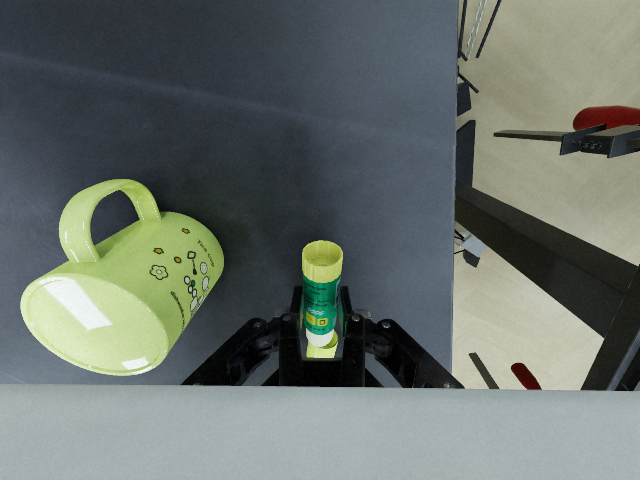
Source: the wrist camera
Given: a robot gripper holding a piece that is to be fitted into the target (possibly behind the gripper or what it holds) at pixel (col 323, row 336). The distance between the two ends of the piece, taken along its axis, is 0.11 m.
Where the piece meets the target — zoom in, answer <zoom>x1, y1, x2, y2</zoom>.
<zoom>220, 200, 400, 380</zoom>
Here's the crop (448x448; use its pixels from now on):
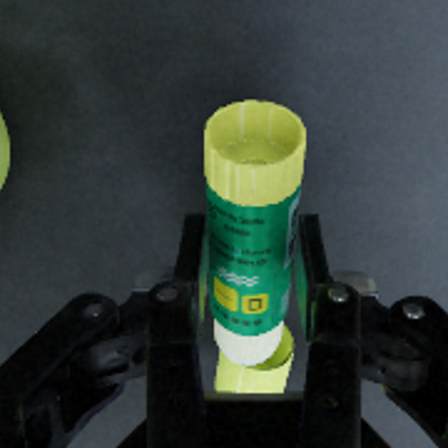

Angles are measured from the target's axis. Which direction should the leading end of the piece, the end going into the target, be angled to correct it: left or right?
left

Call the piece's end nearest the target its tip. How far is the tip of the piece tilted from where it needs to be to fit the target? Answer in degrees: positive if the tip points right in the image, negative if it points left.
+5°

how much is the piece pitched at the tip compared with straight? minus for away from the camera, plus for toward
-13°

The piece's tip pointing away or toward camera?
away

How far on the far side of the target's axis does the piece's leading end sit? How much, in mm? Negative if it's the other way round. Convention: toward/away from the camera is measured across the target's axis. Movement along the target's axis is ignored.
-8.9

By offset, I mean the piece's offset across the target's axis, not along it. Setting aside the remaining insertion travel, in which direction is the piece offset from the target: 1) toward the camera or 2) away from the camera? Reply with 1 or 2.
1

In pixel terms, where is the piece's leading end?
(247, 336)

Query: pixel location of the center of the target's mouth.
(258, 340)

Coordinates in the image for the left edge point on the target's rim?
(226, 332)

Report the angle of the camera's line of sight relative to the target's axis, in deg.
43

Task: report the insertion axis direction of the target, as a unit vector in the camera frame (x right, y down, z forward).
[-0.14, 0.89, 0.44]

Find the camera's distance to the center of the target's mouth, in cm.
27.7 cm

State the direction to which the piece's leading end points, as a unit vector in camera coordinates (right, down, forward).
[-0.02, 0.79, 0.61]

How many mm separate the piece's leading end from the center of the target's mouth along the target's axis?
10.2 mm

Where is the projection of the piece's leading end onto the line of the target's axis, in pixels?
(262, 322)

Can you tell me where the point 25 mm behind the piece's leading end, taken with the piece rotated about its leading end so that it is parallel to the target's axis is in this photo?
(256, 290)

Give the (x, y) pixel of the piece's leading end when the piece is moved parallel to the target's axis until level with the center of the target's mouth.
(244, 354)
